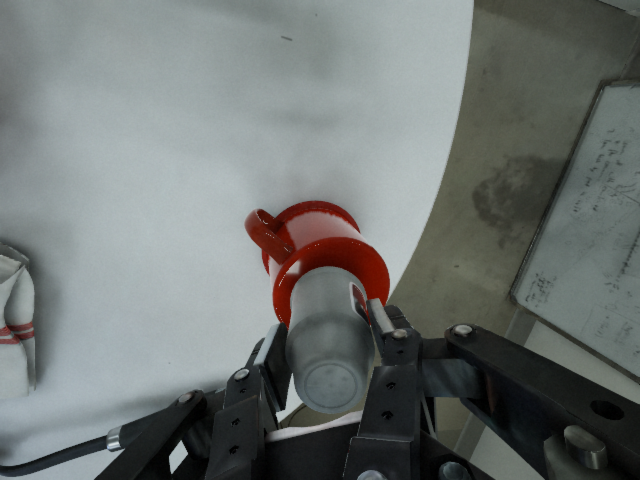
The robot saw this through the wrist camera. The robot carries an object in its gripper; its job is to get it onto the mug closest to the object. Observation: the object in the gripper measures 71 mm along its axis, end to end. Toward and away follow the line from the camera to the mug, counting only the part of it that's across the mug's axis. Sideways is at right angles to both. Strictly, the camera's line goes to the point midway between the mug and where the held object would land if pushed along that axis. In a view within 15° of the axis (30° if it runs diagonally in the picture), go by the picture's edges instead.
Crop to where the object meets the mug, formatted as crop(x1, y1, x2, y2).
crop(200, 200, 470, 470)
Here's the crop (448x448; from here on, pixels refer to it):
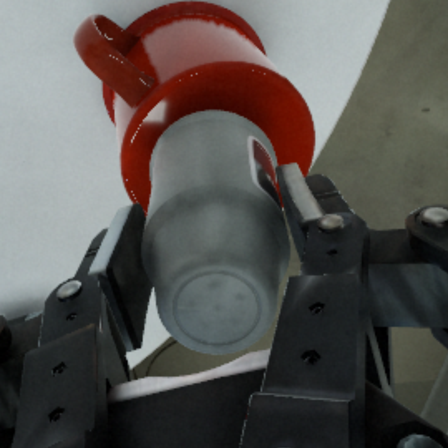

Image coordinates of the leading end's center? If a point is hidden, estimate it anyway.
(213,168)

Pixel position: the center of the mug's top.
(222,160)

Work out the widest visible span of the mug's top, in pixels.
197

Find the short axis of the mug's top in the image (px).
165

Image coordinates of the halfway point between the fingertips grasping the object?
(215,211)

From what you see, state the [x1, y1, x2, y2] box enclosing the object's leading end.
[151, 109, 276, 223]

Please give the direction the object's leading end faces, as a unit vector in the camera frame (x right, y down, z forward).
[0.03, -0.24, 0.97]

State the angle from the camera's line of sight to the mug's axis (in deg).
35

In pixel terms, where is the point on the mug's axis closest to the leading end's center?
(229,176)

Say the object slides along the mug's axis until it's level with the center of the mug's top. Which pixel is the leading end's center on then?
(207,152)

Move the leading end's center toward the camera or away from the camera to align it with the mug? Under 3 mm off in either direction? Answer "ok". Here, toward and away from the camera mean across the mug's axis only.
away

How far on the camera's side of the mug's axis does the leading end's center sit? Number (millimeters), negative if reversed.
6.3

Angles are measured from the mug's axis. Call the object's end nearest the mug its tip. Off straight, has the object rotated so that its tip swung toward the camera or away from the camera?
Away from the camera

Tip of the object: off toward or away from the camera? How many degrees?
Away, 12°

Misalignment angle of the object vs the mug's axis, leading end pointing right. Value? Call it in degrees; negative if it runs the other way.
9

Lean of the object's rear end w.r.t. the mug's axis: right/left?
left
